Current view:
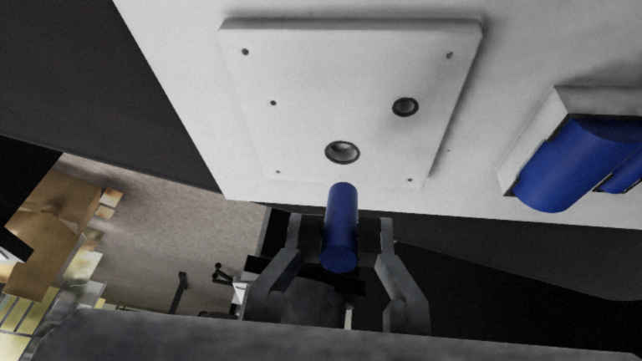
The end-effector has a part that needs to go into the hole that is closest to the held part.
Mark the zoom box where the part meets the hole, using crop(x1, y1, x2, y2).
crop(240, 60, 490, 310)
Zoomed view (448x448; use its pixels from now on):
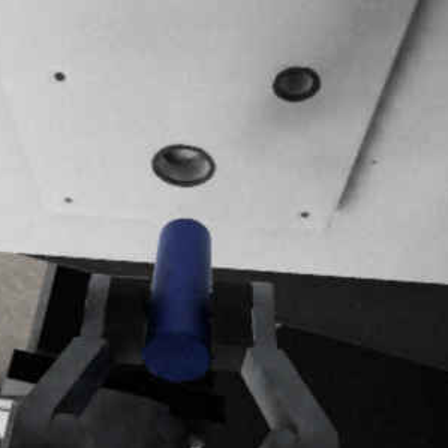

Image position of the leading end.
[184, 239]

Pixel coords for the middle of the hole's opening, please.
[183, 167]

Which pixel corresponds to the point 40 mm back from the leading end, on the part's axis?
[178, 329]

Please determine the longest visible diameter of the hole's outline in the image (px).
51 px

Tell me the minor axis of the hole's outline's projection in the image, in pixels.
34 px

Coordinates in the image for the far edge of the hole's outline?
[182, 183]

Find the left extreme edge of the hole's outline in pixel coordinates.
[157, 164]

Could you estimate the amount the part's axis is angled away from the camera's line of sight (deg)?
34°

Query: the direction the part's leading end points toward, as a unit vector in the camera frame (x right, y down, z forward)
[0.10, -0.52, 0.85]

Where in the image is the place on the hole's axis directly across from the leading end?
[176, 241]

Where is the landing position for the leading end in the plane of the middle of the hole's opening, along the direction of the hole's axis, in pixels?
[191, 165]

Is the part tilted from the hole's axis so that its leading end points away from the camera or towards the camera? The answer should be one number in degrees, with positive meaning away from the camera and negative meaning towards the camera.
23

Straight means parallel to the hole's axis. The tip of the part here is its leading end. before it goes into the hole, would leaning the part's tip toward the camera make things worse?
no
